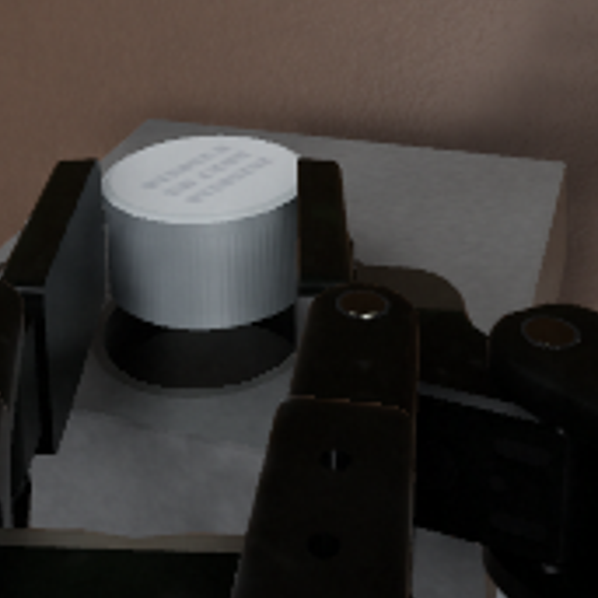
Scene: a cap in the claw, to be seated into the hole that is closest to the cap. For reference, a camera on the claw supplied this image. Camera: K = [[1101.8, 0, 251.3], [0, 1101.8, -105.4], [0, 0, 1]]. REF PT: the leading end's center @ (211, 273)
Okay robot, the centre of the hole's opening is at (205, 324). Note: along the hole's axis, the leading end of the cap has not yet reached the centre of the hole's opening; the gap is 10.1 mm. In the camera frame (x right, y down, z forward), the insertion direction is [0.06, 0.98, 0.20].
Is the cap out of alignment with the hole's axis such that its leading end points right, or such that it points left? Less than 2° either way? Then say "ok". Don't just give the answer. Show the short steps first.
Leading end at (211, 273)
10 mm back along its center line: (208, 209)
If it were straight, that would be at (207, 210)
The difference has a component of 1.1 px right
At about 6.9 px/mm, that's 1.1 / 6.9 = 0.2 mm
Its tail end leans asin(0.2 / 10) = 1° that way, so its leading end points left
Answer: ok
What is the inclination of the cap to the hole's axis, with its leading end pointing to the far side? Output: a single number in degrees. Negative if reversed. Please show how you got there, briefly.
If it were straight, the cap would be seen about 60° from end-on
It's seen about 62° from end-on
Its tail end leans 62 - 60 = 2° to the far side, so its leading end points to the near side
Answer: -2
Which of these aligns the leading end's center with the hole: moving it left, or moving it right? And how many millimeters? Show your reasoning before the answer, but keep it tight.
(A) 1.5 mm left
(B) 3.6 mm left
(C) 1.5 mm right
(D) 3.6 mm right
Leading end at (211, 273), hole at (205, 324)
Gap along the axis ≈ 10.1 mm
Pushed straight in, it lands at (216, 335)
Its miss has a component of 10.0 px right
Scale that way ≈ 6.68 px/mm
Offset = 10.0 / 6.68 = 1.5 mm
Answer: A
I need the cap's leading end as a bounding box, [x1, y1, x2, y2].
[109, 227, 313, 329]
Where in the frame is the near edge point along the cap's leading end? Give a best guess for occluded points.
(216, 328)
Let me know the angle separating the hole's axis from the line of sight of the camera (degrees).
57°
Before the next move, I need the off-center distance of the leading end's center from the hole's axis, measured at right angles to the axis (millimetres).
3.5 mm
